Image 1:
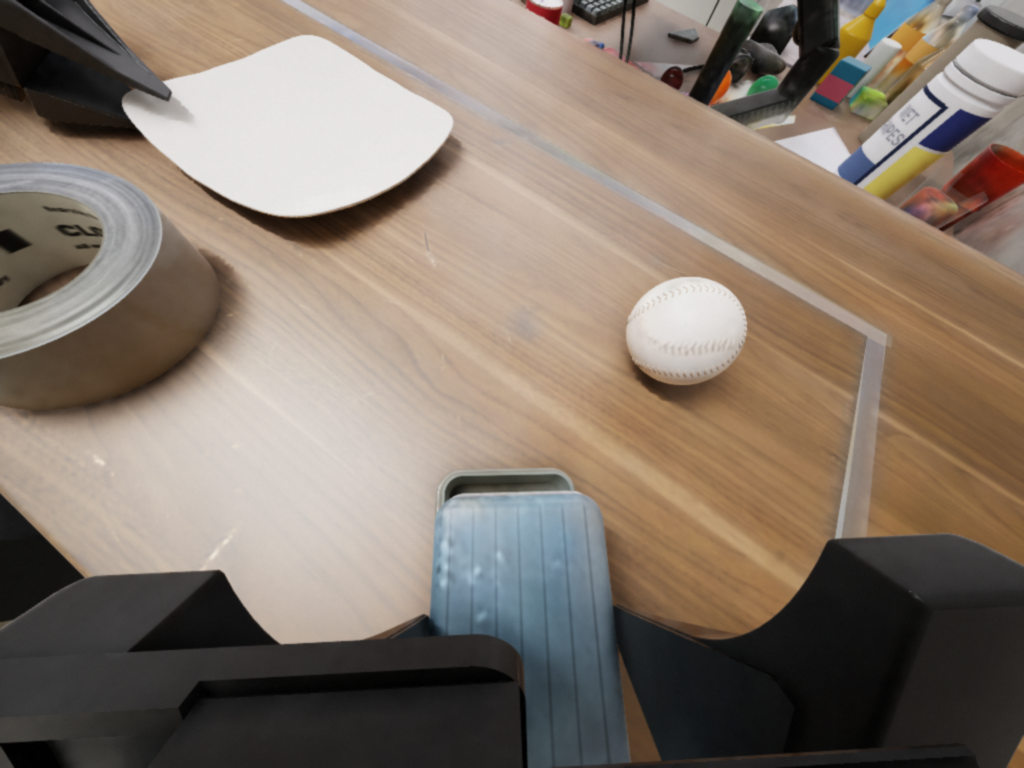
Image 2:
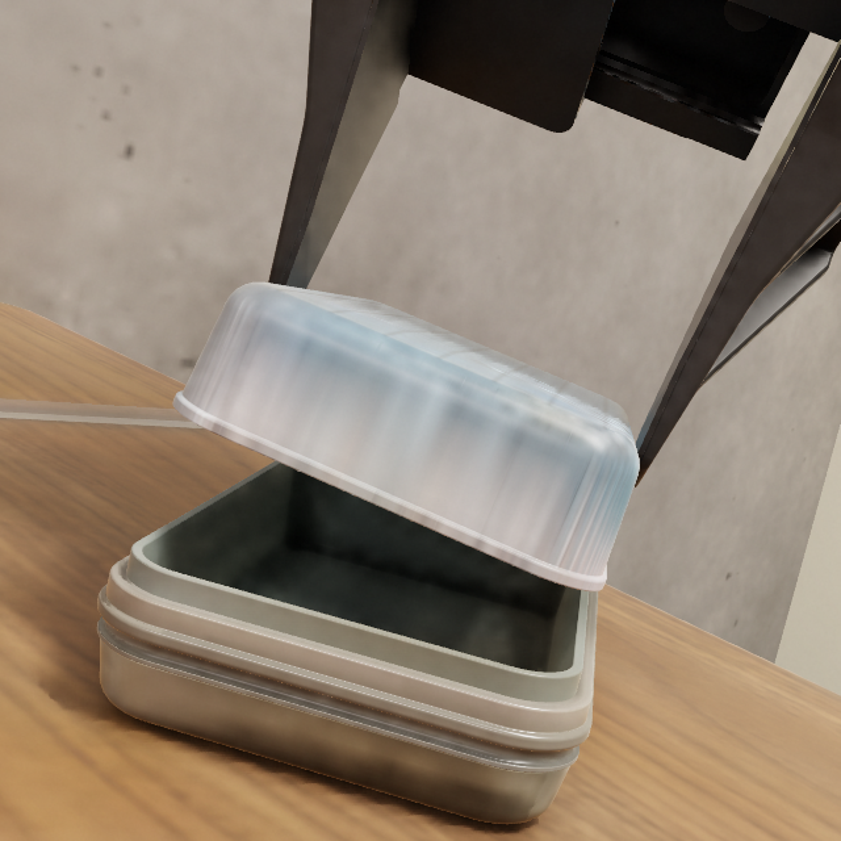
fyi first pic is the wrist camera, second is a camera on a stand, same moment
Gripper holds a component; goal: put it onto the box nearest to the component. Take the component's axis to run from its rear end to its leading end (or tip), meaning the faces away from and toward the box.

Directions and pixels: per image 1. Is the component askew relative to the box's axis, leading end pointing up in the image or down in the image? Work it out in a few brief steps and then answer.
Leading end at (521, 633)
20 mm back along its center line: (522, 652)
If it were straight, that would be at (530, 647)
The difference has a component of 4.2 px down in the image
At about 3.22 px/mm, that's 4.2 / 3.22 = 1.3 mm
Its rear end leans asin(1.3 / 20) = 4° that way, so its leading end points up in the image
Final answer: up

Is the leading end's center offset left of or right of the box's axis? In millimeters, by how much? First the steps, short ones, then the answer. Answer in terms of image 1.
Leading end at (521, 633), box at (513, 590)
Gap along the axis ≈ 12.0 mm
Pushed straight on, it lands at (516, 626)
Its miss has a component of 3.2 px right
Scale that way ≈ 2.04 px/mm
Offset = 3.2 / 2.04 = 1.6 mm
Final answer: right, 1.6 mm

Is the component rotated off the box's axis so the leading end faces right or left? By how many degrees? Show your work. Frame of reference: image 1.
Leading end at (521, 633)
20 mm back along its center line: (522, 652)
If it were straight, that would be at (530, 647)
The difference has a component of 7.6 px left
At about 2.54 px/mm, that's 7.6 / 2.54 = 3.0 mm
Its rear end leans asin(3.0 / 20) = 9° that way, so its leading end points right
Final answer: right, 9 degrees

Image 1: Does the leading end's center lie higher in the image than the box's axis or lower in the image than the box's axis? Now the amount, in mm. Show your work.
Leading end at (521, 633), box at (513, 590)
Gap along the axis ≈ 12.0 mm
Pushed straight on, it lands at (516, 626)
Its miss has a component of 35.9 px down in the image
Scale that way ≈ 2.46 px/mm
Offset = 35.9 / 2.46 = 14.6 mm
Final answer: lower, 14.6 mm

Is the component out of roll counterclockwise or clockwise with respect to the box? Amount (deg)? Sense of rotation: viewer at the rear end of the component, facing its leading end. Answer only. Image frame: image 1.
clockwise, 1 degree

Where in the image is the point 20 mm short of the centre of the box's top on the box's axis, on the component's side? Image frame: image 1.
(520, 598)

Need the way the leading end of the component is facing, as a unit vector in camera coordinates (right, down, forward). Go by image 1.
[0.00, 0.35, 0.94]

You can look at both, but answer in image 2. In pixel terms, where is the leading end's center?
(425, 464)

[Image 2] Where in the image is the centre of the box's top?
(404, 536)

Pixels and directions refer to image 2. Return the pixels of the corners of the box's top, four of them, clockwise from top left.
(107, 556), (298, 445), (595, 524), (584, 690)

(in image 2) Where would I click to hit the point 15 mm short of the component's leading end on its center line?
(453, 396)

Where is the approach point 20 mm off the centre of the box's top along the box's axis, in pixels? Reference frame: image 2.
(428, 438)

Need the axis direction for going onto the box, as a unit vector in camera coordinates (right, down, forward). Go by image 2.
[-0.23, 0.96, 0.16]

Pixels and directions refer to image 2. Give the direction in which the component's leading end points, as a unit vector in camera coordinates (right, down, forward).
[-0.38, 0.92, 0.12]

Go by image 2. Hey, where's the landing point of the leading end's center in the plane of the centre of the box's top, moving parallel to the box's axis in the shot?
(412, 520)

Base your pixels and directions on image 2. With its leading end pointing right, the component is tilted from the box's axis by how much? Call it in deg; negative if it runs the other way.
-9

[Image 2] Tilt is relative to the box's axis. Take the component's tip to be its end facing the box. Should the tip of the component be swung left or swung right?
It should be swung right.

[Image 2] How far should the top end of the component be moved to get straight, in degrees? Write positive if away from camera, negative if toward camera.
-2°
